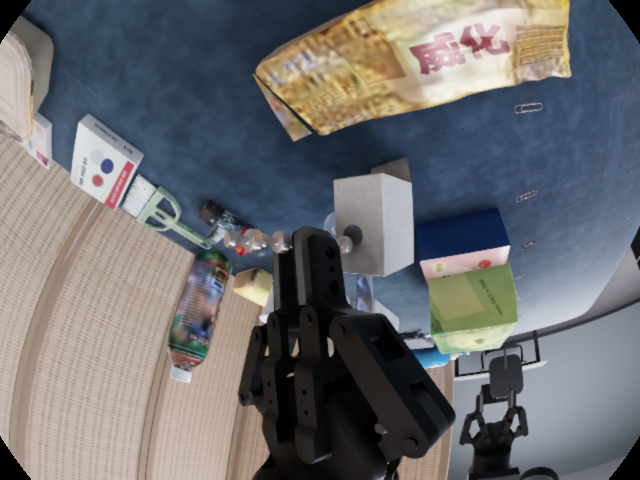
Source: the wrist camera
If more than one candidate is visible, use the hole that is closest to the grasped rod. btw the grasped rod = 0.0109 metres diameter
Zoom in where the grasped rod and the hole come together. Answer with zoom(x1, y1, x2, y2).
zoom(300, 180, 400, 280)
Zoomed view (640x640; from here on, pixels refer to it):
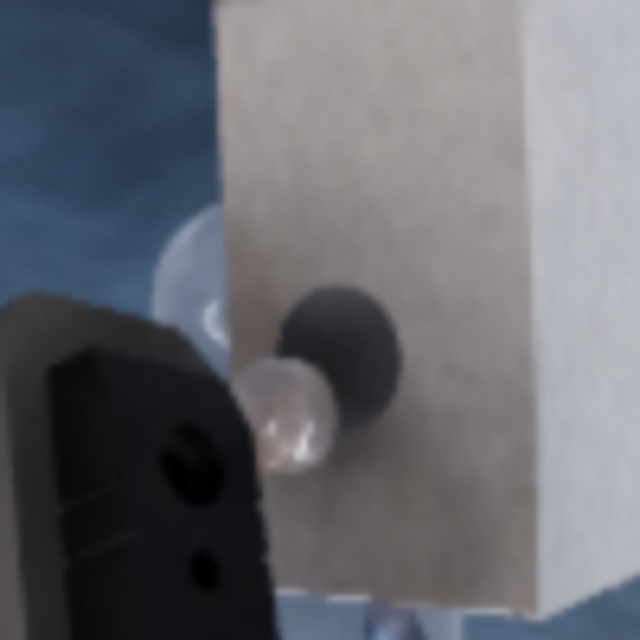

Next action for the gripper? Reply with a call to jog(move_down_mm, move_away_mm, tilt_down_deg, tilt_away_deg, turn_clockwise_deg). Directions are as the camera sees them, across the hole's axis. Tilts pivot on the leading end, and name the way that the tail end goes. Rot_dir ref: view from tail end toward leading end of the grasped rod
jog(-5.1, -4.1, 8, -6, 0)

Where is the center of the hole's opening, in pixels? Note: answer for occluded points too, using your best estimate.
x=337, y=358

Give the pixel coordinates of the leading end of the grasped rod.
x=295, y=417

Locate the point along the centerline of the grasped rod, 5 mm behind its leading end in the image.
x=262, y=415

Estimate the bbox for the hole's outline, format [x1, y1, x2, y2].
[276, 284, 401, 431]

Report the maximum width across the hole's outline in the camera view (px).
147

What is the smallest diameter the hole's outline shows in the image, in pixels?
123

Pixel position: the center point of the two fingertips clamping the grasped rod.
x=21, y=446

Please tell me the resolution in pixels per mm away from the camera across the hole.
8.7

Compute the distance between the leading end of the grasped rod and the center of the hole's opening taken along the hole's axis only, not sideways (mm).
2.6

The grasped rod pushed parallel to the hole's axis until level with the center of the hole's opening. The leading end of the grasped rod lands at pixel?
x=310, y=414

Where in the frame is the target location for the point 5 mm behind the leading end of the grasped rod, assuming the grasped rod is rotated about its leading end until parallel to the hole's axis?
x=266, y=422
